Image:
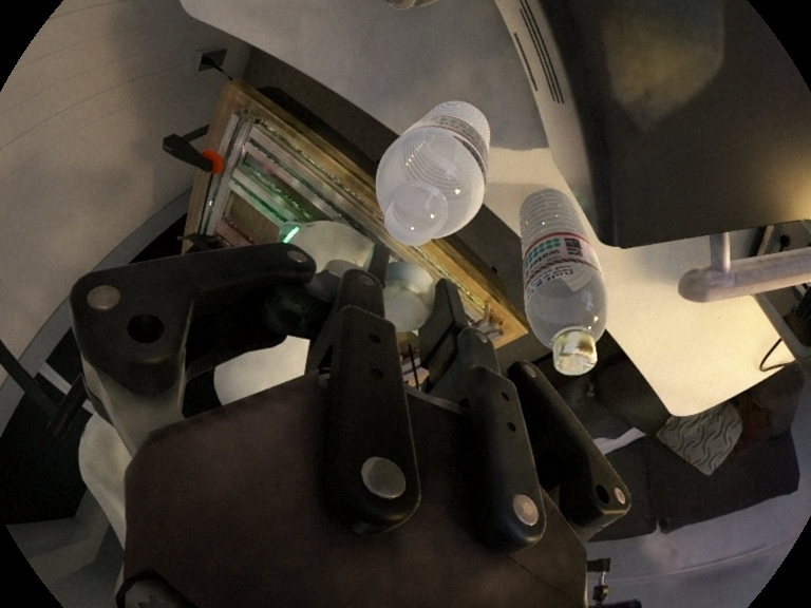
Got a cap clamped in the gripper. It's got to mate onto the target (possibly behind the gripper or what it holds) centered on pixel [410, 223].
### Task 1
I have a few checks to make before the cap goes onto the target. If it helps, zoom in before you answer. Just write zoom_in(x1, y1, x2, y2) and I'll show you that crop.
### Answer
zoom_in(340, 140, 510, 310)
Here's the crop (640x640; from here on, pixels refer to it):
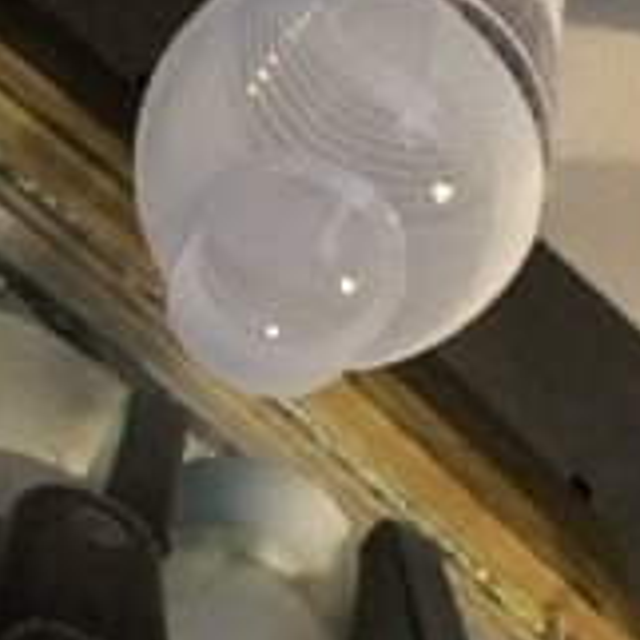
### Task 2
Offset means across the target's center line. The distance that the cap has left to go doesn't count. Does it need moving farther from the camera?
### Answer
No.
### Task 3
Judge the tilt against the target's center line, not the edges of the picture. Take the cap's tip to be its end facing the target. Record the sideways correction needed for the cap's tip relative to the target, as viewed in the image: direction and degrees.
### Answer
Right, 4.3°
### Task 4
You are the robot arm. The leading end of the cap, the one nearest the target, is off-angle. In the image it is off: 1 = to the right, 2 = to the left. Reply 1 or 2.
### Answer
2
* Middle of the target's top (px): (263, 313)
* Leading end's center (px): (237, 556)
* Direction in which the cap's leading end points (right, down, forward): [0.15, -0.66, 0.74]
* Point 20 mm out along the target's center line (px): (218, 406)
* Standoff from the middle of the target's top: 23 mm
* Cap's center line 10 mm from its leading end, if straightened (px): (213, 617)
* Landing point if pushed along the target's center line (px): (284, 436)
